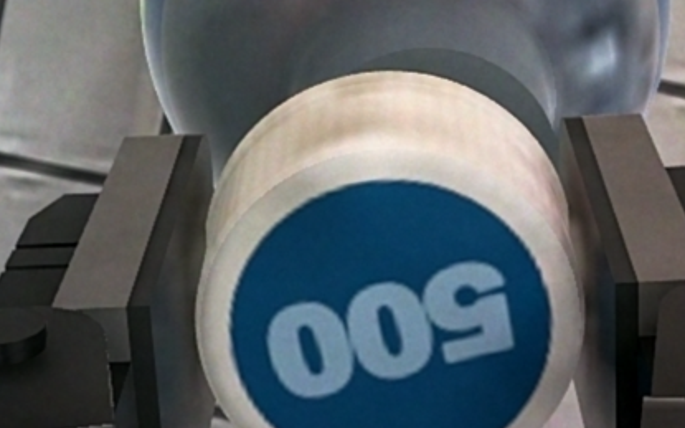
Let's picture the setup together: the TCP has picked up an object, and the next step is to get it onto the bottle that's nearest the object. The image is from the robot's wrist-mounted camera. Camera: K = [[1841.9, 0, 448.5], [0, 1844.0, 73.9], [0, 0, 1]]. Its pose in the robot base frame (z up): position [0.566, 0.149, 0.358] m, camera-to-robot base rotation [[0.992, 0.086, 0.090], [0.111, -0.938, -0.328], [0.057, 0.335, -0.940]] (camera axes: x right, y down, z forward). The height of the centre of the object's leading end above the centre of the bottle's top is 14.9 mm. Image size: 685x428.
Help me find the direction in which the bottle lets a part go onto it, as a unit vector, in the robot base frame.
[0.00, 0.00, -1.00]
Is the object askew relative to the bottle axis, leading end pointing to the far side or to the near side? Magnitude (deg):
far side, 2°
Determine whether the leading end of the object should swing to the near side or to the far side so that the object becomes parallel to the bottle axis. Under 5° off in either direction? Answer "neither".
neither
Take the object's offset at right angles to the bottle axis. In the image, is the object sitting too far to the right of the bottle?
No
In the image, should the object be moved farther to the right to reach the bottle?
Yes
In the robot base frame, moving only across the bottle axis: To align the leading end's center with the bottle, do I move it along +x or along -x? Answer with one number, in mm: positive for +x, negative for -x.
3.9
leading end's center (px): [389, 244]
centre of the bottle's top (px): [427, 174]
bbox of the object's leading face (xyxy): [206, 70, 570, 408]
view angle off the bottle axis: 23°
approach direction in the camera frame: [-0.06, -0.34, 0.94]
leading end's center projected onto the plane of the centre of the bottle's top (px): [385, 176]
